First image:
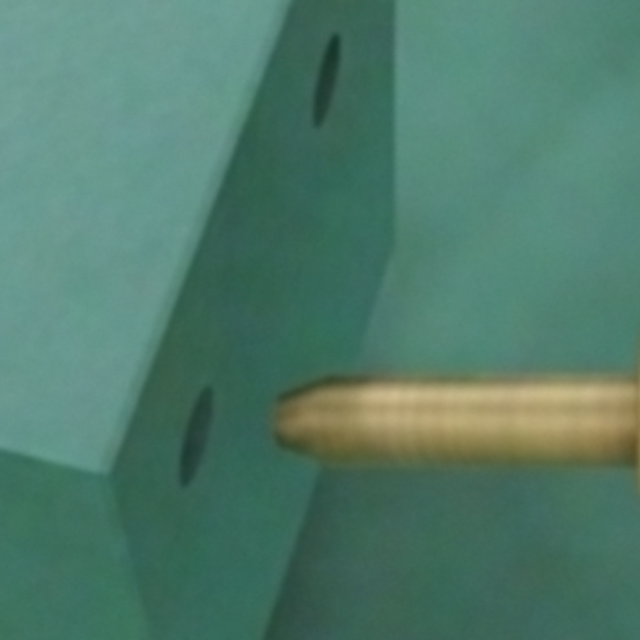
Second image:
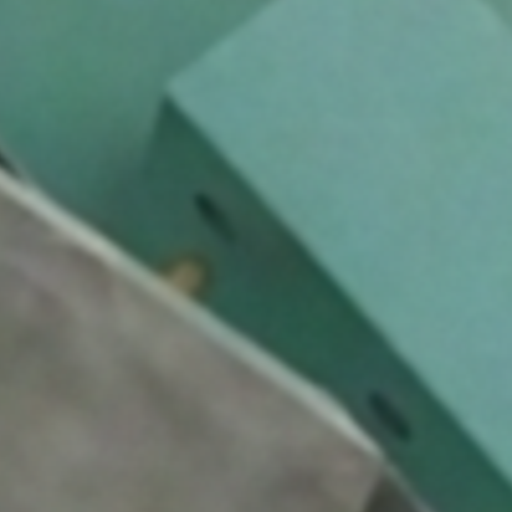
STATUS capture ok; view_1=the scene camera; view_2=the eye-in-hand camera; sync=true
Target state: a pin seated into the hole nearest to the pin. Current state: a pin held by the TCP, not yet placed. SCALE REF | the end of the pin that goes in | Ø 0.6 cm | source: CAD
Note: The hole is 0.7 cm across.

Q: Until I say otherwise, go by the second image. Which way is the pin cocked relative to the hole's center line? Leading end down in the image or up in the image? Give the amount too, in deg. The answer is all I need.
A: Up, 6°

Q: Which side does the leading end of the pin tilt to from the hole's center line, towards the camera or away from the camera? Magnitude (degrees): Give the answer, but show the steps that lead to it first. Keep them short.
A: If it were straight, the pin would be seen about 74° from end-on
It's seen about 59° from end-on
Its tail end leans 74 - 59 = 15° towards the camera, so its leading end points away from the camera
Answer: Away, 15°
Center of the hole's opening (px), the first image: [196, 436]
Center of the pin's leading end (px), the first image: [281, 420]
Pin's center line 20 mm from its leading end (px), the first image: [580, 421]
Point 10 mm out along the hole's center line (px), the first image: [343, 473]
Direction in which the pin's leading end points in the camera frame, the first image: [-0.97, -0.01, 0.24]
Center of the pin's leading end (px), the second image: [199, 264]
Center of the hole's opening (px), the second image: [215, 218]
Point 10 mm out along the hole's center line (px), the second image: [149, 271]
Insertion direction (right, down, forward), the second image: [0.77, -0.62, 0.17]
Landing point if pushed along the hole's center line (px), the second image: [231, 238]
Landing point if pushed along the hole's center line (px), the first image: [210, 403]

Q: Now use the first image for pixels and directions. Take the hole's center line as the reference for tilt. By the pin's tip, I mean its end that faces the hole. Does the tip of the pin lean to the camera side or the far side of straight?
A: It leans to the far side, by 9°.

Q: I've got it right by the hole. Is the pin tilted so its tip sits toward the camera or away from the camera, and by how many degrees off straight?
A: Tip away from the camera, 9°
